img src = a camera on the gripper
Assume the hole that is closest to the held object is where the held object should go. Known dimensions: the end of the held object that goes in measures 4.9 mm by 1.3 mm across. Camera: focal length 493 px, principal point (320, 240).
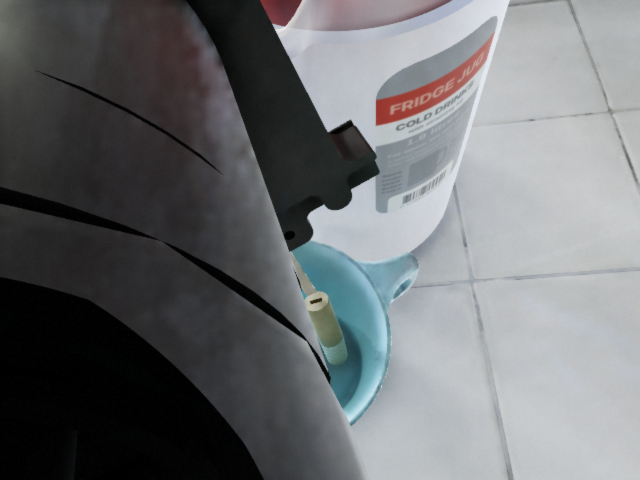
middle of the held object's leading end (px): (311, 293)
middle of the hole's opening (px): (315, 301)
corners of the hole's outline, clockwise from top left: (309, 301), (321, 297), (322, 301), (310, 304)
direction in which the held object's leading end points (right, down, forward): [0.46, 0.76, 0.46]
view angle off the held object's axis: 58°
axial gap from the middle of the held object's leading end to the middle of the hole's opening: 4 mm
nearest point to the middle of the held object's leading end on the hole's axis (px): (313, 296)

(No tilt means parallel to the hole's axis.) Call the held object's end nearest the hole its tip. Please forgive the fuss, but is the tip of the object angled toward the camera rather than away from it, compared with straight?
Yes

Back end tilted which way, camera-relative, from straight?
Away from the camera.

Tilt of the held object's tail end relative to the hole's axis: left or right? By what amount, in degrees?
left, 9°

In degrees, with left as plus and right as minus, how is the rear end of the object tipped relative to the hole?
+9°

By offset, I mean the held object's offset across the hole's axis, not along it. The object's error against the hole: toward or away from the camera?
Away

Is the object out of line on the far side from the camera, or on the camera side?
On the far side from the camera, 2 mm.

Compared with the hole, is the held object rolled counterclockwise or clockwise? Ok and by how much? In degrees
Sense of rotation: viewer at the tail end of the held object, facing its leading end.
Unclear from this view: somewhere between 26° clockwise and 4° counterclockwise. I'd look again from closer, or from another side.
